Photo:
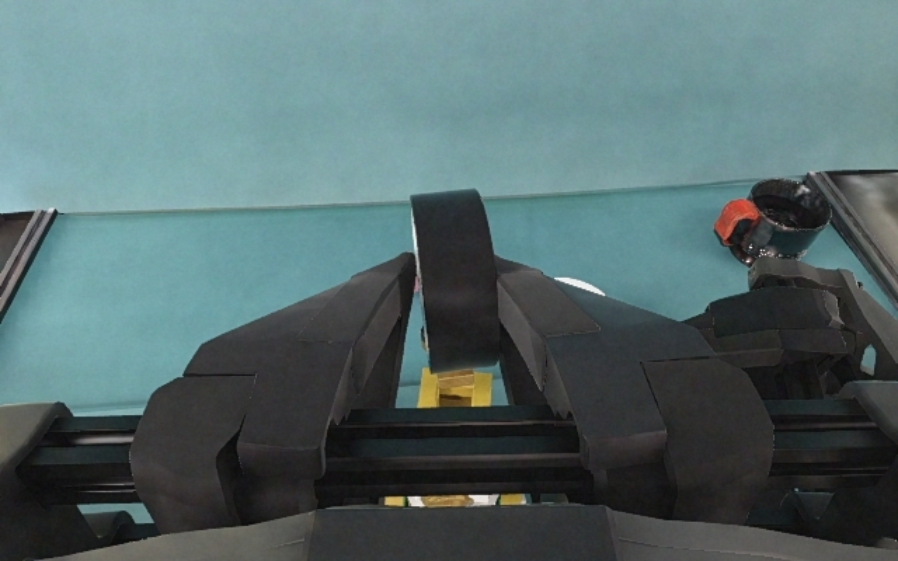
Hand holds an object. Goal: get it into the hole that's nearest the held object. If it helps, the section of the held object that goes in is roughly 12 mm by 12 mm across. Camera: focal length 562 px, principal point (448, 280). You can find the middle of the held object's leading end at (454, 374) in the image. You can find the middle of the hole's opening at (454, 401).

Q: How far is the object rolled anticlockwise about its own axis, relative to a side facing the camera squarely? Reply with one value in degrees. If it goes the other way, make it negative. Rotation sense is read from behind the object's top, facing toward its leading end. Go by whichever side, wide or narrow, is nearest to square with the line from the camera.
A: +7
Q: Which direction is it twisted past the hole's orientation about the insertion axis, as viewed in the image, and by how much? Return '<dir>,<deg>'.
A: counterclockwise,13
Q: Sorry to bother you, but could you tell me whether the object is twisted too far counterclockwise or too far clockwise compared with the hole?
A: Counterclockwise
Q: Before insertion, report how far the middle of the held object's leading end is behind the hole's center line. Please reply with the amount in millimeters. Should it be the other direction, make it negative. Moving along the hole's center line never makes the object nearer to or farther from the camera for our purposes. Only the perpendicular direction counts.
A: +4.0
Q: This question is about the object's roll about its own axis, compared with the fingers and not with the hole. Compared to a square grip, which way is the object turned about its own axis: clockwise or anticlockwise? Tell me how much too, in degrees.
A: anticlockwise, 7°
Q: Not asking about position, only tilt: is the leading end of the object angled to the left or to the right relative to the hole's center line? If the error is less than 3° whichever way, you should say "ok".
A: ok
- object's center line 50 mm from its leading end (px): (451, 282)
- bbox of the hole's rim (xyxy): [434, 383, 473, 419]
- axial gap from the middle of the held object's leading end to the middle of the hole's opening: 11.9 mm
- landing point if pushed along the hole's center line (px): (453, 391)
